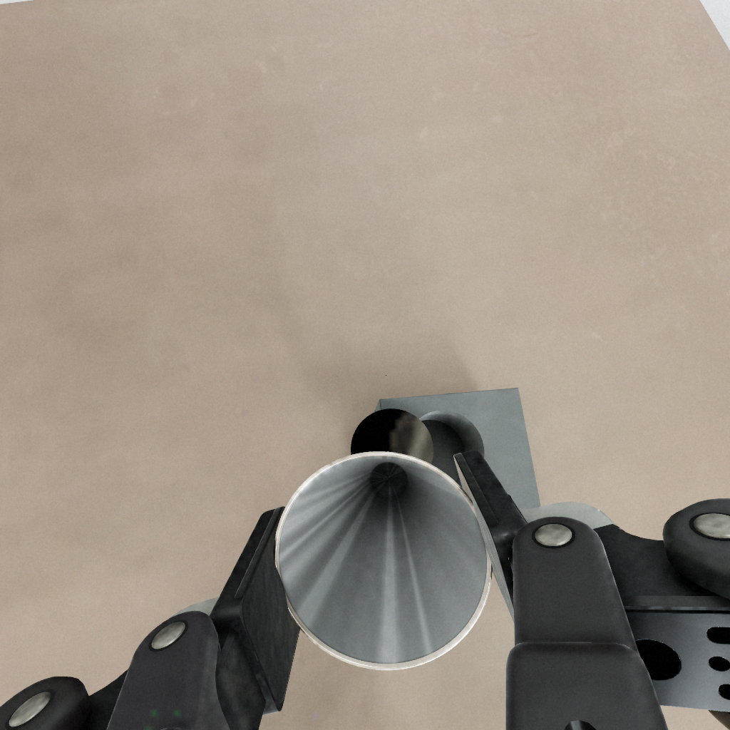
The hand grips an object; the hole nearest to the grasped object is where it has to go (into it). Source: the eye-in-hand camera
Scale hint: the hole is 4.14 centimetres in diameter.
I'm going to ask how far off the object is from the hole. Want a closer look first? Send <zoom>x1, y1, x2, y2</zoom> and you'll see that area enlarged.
<zoom>170, 170, 580, 580</zoom>
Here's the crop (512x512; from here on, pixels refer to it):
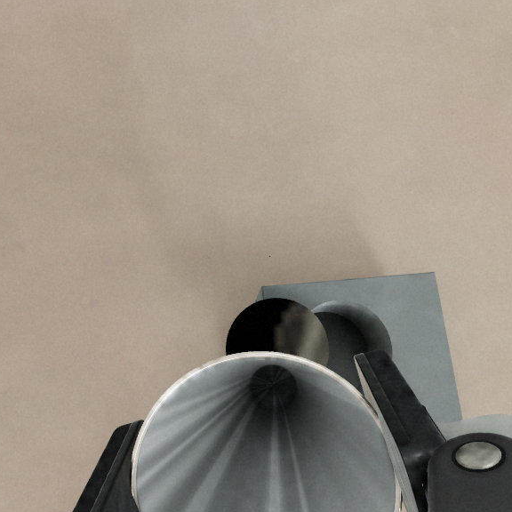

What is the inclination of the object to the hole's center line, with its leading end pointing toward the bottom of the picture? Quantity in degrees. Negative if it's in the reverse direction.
-15.5

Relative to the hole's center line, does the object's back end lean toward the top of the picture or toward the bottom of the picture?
down

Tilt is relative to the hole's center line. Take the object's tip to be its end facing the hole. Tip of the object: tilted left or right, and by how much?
Right by 7.2°

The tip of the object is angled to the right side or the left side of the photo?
It is angled to the right side.
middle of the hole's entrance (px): [343, 349]
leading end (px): [277, 348]
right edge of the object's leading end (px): [328, 350]
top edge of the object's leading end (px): [275, 297]
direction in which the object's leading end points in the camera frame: [0.08, -0.01, 1.00]

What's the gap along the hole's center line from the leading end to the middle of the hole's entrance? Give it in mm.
Hard to tell when looking along the axis: probably 0 to 20 mm. A look from the side would help.
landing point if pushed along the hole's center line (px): [273, 351]
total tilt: 17.1°
